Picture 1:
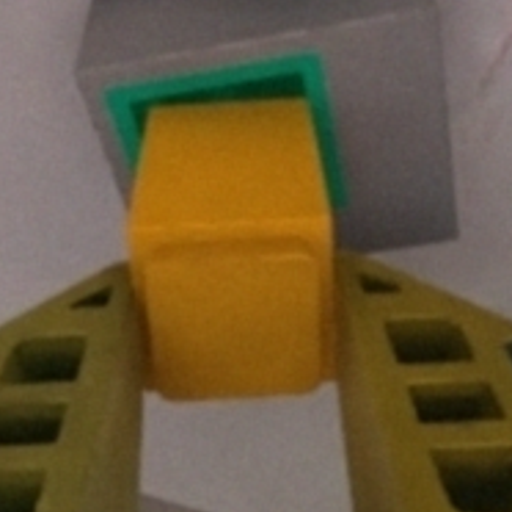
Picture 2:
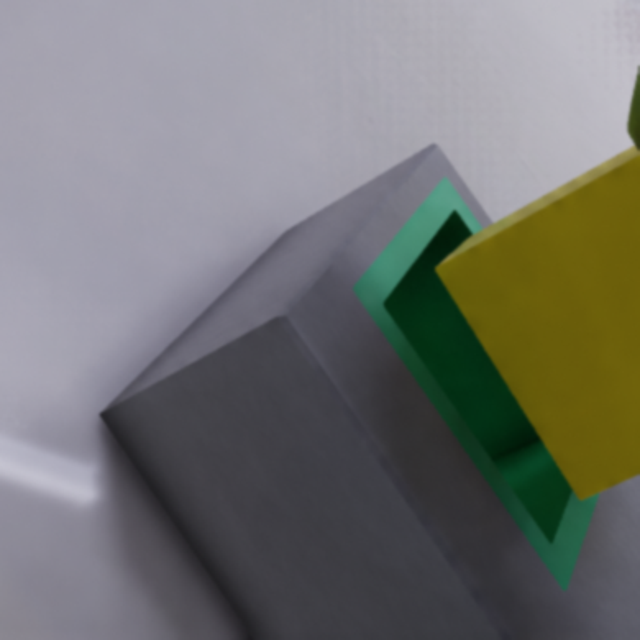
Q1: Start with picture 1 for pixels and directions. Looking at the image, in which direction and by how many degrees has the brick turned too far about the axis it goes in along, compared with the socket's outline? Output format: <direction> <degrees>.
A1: clockwise 8.3

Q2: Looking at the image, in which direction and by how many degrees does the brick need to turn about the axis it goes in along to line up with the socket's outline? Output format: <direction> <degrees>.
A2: counterclockwise 8.3

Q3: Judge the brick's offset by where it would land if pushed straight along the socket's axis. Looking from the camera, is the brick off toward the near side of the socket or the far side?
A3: Far side

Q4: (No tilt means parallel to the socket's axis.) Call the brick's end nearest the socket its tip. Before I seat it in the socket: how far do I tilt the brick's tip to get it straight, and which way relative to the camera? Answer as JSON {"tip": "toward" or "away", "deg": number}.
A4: {"tip": "toward", "deg": 12.3}

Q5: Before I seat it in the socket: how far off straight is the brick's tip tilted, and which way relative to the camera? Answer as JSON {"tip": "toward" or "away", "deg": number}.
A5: {"tip": "away", "deg": 12.3}

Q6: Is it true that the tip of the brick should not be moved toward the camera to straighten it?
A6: No
